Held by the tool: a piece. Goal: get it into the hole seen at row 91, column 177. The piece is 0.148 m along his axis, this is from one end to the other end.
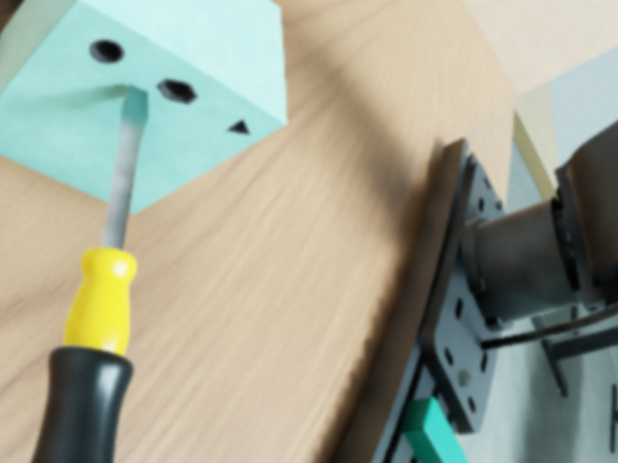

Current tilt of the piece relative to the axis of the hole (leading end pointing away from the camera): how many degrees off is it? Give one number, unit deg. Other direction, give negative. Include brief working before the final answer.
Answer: If it were straight, the piece would be seen about 49° from end-on
It's seen about 53° from end-on
Its tail end leans 53 - 49 = 4° away from the camera, so its leading end points towards the camera
Answer: -4
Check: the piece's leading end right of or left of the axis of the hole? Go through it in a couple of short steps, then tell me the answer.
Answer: Leading end at (138, 89), hole at (177, 91)
Gap along the axis ≈ 1.2 mm
Pushed straight in, it lands at (139, 85)
Its miss has a component of 38.9 px left
Scale that way ≈ 3.93 px/mm
Offset = 38.9 / 3.93 = 9.9 mm
Answer: Left
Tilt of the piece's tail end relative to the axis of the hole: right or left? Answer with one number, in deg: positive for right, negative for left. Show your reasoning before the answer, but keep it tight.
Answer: Leading end at (138, 89)
50 mm back along its center line: (106, 274)
If it were straight, that would be at (111, 268)
The difference has a component of 5.3 px left
At about 4.67 px/mm, that's 5.3 / 4.67 = 1.1 mm
Its tail end leans asin(1.1 / 50) = 1° that way, so its leading end points right
Answer: -1
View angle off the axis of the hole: 49 degrees
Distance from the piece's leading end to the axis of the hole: 9.9 mm
